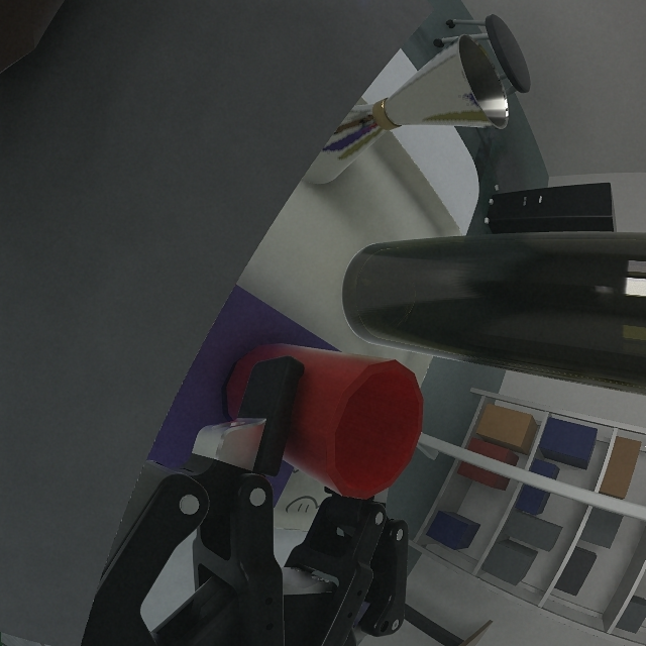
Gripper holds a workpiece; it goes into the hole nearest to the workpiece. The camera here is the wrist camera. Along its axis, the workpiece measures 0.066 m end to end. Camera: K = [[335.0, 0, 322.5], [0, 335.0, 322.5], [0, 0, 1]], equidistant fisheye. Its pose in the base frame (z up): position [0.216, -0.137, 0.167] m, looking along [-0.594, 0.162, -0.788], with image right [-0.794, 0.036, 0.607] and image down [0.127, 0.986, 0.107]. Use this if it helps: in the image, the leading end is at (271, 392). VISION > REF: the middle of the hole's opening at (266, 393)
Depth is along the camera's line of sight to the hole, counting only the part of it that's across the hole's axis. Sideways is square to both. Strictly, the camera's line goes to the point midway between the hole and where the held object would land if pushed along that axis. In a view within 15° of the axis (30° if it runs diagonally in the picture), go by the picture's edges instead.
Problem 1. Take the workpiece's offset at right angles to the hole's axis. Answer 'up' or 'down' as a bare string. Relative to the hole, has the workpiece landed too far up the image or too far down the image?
up

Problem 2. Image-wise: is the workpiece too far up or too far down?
Too far up

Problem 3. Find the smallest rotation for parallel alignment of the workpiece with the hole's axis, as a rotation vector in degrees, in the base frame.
[-4, 2, 0]

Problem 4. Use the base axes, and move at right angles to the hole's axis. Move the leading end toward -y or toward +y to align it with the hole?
+y

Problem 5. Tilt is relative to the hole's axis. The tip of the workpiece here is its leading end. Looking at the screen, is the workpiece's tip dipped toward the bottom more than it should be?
Yes

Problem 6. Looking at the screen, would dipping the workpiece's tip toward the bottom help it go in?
No

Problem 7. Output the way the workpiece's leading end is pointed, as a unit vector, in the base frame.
[0.03, 0.07, -1.00]

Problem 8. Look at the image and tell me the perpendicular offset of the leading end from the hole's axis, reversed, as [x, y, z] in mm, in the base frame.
[0.6, 1.8, 0.0]
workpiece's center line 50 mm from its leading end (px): (346, 420)
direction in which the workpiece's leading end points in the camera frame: [-0.63, -0.03, 0.78]
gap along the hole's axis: 3.7 mm
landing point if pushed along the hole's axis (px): (267, 390)
